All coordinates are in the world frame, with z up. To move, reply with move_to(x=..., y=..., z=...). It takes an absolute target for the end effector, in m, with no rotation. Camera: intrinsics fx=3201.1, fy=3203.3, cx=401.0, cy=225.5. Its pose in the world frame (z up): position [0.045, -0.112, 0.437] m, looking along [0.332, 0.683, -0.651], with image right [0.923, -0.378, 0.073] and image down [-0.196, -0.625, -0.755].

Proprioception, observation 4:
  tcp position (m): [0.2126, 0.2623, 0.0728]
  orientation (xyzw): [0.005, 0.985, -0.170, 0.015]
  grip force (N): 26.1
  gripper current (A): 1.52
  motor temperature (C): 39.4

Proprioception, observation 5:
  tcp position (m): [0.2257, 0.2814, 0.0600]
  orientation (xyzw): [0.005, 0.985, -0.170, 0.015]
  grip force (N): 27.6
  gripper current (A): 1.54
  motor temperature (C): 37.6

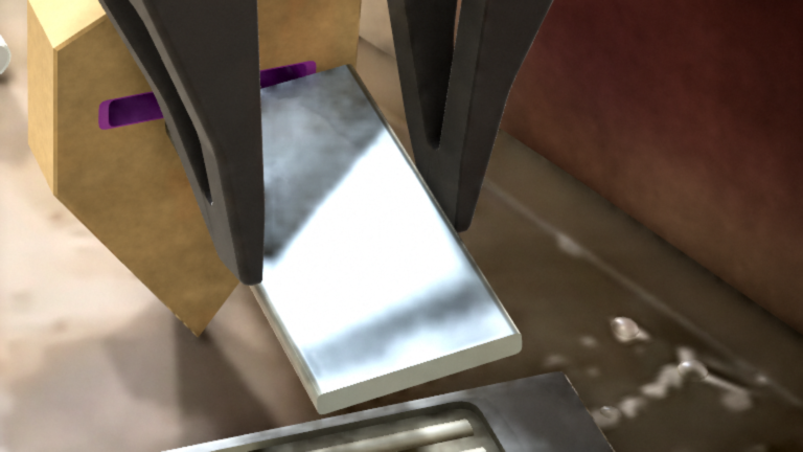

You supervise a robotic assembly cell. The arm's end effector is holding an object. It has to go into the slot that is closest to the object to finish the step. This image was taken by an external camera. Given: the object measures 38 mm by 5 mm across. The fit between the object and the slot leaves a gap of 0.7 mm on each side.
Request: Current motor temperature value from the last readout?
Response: 37.6 C
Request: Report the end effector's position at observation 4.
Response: [0.2126, 0.2623, 0.0728]
